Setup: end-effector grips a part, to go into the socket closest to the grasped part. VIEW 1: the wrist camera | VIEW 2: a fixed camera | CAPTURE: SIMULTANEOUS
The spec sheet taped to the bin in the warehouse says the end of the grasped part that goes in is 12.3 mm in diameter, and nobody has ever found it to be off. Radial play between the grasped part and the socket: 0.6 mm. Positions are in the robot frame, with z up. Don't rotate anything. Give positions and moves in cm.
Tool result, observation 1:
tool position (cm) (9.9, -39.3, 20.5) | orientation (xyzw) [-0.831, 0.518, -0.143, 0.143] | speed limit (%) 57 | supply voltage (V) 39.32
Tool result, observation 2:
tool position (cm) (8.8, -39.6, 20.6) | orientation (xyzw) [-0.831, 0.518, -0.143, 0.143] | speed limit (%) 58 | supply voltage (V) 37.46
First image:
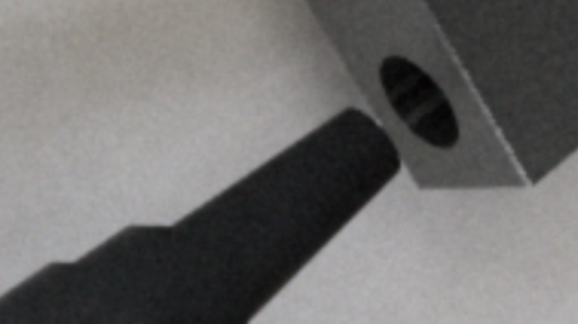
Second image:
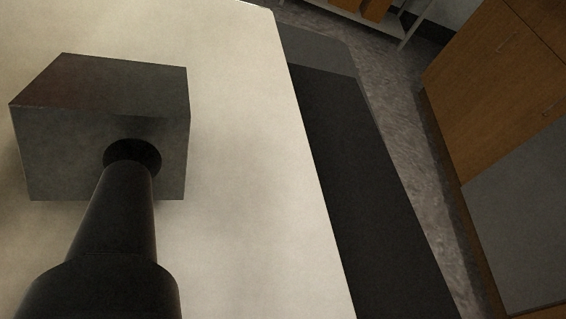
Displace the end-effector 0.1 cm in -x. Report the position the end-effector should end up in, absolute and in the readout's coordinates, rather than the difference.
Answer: (8.7, -39.6, 20.6)
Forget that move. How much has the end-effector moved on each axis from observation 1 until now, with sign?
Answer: (-1.1, -0.3, 0.1)
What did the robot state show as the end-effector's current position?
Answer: (8.8, -39.6, 20.6)
